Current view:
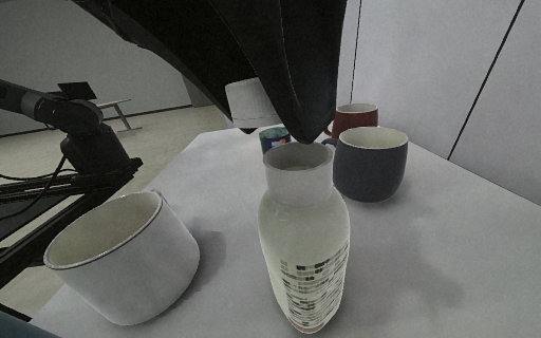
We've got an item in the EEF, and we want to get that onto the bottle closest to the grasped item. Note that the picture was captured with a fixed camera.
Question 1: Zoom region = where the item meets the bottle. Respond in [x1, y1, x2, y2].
[230, 60, 390, 220]
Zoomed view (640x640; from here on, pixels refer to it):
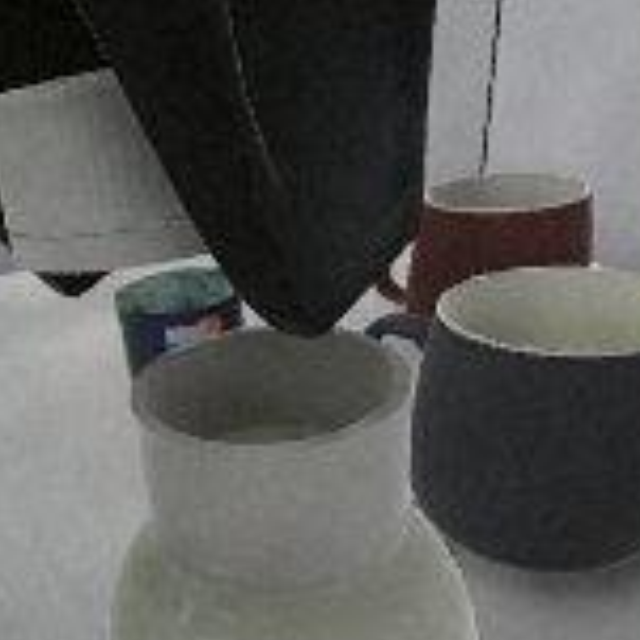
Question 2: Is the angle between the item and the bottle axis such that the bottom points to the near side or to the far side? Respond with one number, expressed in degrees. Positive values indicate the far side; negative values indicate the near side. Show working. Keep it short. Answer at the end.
If it were straight, the item would be seen about 76° from end-on
It's seen about 80° from end-on
Its rear end leans 80 - 76 = 4° to the far side, so its bottom points to the near side
So: -4
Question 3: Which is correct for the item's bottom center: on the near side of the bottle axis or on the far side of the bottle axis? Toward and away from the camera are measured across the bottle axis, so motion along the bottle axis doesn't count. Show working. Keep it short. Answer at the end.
Bottom at (170,226), bottle at (265,377)
Gap along the axis ≈ 16.5 mm
Pushed straight on, it lands at (186,349)
Its miss has a component of 37.3 px to the far side
Scale that way ≈ 3.32 px/mm
Offset = 37.3 / 3.32 = 11.2 mm
So: far side
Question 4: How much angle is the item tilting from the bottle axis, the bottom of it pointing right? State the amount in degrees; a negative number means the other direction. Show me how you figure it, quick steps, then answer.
Bottom at (170,226)
10 mm back along its center line: (156,139)
If it were straight, that would be at (158,139)
The difference has a component of 3.3 px left
At about 8.57 px/mm, that's 3.3 / 8.57 = 0.4 mm
Its rear end leans asin(0.4 / 10) = 2° that way, so its bottom points right
So: 2
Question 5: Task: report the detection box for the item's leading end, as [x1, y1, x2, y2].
[15, 191, 331, 273]
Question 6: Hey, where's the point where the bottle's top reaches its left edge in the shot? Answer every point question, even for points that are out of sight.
(128,393)
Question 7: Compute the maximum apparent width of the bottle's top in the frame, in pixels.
285
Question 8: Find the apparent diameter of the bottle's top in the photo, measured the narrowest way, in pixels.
128
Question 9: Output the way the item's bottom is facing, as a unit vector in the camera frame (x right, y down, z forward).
[0.18, 0.88, 0.45]
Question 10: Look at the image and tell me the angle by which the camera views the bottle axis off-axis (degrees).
63
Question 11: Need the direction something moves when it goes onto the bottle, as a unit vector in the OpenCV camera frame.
[0.14, 0.85, 0.51]
